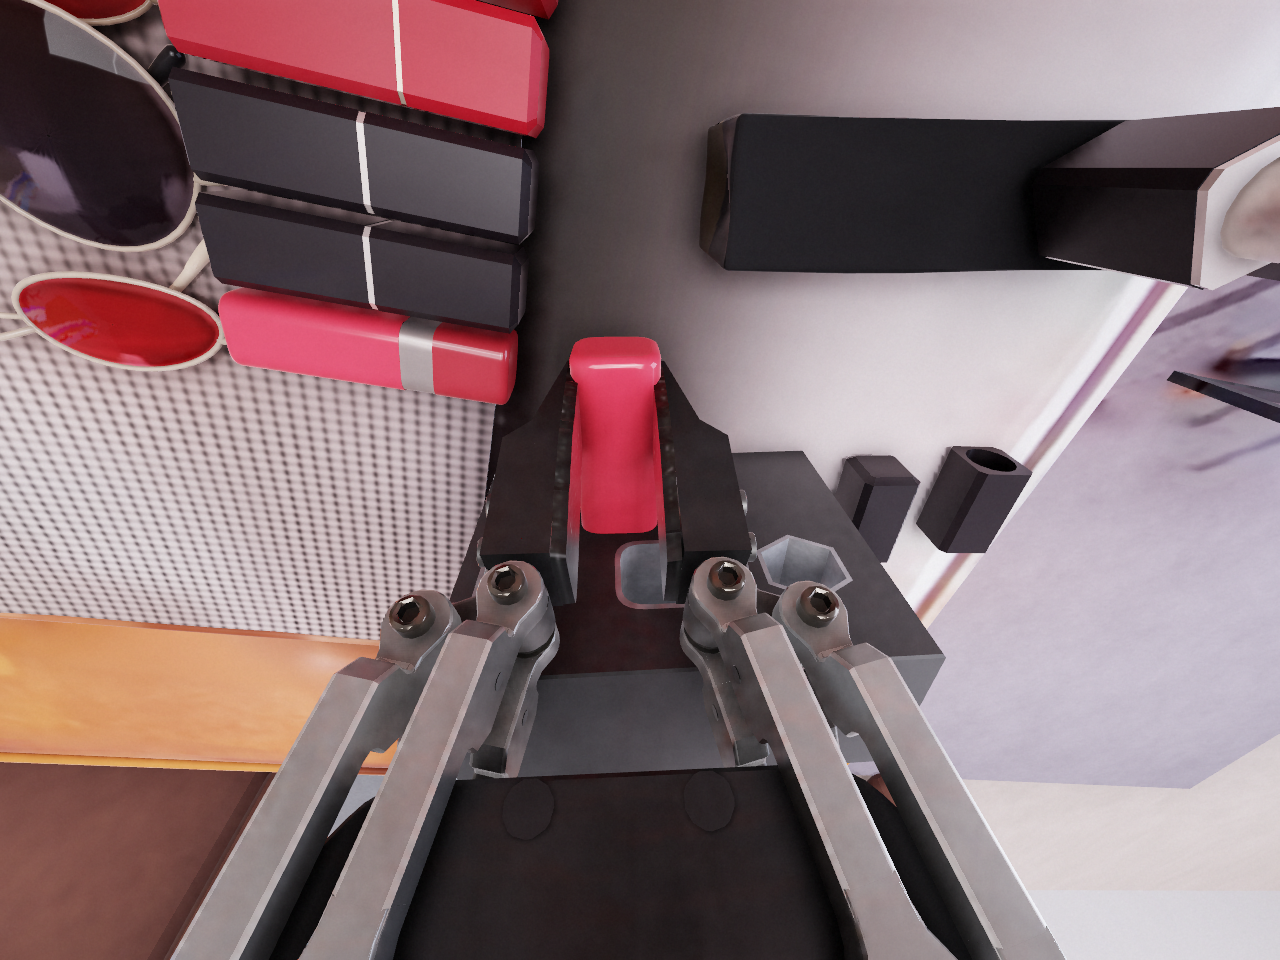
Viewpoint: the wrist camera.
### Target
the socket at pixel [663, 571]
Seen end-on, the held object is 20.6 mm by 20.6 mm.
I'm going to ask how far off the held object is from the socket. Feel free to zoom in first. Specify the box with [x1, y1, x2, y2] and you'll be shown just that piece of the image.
[460, 270, 890, 700]
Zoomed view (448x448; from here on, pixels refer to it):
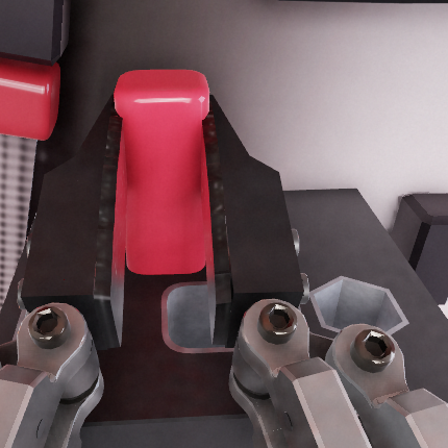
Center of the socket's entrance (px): (211,313)
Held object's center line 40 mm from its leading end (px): (162,105)
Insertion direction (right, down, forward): [0.00, 0.84, 0.55]
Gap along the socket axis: 1.11 cm
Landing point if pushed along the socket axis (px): (167,282)
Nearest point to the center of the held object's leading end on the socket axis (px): (212,280)

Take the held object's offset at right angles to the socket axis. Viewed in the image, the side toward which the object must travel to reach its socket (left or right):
Right

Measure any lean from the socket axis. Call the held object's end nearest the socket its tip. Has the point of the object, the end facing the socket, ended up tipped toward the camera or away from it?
Toward the camera

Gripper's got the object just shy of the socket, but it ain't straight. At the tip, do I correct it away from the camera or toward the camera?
Away

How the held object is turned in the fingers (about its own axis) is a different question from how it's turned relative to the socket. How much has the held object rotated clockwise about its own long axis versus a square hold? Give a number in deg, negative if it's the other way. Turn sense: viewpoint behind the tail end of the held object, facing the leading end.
1

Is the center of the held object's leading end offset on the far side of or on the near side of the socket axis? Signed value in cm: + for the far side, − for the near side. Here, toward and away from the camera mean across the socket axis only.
1.24

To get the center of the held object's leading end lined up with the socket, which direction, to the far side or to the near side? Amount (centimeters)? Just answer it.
Near side, 1.24 cm

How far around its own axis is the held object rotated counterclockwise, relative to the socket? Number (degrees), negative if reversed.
-2
